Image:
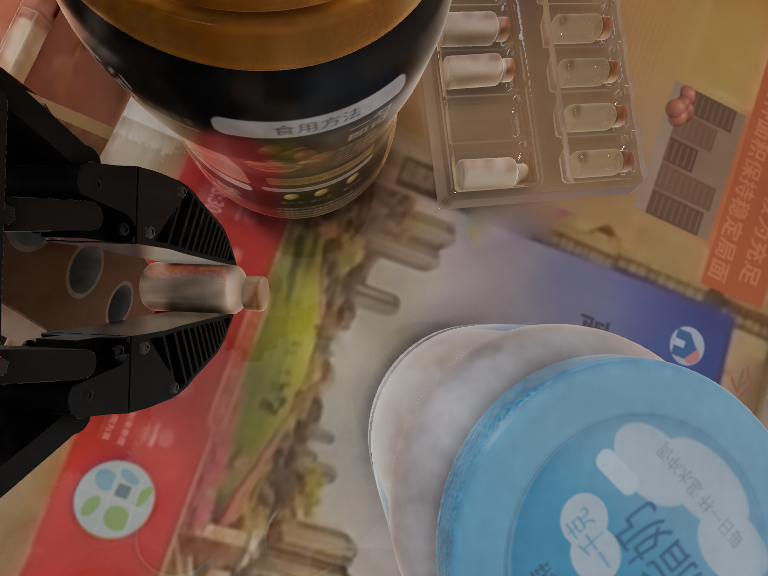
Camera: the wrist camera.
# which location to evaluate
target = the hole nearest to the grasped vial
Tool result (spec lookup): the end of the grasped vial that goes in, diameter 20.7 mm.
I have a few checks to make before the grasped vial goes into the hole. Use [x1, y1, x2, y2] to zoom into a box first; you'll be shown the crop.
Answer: [40, 70, 390, 420]
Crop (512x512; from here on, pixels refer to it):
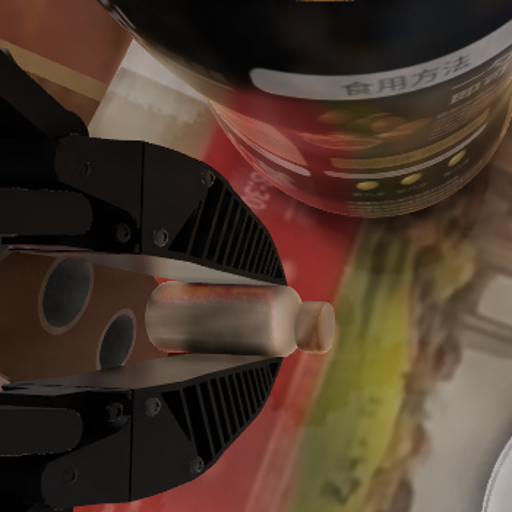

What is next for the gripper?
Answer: Tilt the grasped vial's rear end 10 deg down in the image and 12 deg farther from the camera, pivoting on its leading end. Shift the grasped vial 0.6 mm up in the image and 3.9 mm farther from the camera. Then push it straight in.

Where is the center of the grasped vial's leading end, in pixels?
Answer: (164, 316)

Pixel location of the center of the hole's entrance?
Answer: (67, 291)

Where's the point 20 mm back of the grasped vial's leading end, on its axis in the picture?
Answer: (230, 319)

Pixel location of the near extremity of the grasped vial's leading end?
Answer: (142, 312)

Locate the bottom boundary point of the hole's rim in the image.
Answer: (56, 327)

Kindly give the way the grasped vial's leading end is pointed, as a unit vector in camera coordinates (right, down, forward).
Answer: [-1.00, -0.04, 0.07]

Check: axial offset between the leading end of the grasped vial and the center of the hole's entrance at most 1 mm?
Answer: No

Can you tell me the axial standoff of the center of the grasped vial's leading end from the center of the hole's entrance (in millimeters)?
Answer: 29.4

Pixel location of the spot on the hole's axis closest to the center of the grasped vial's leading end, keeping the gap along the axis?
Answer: (170, 315)

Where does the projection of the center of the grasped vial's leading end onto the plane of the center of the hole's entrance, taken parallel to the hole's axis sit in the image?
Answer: (59, 292)
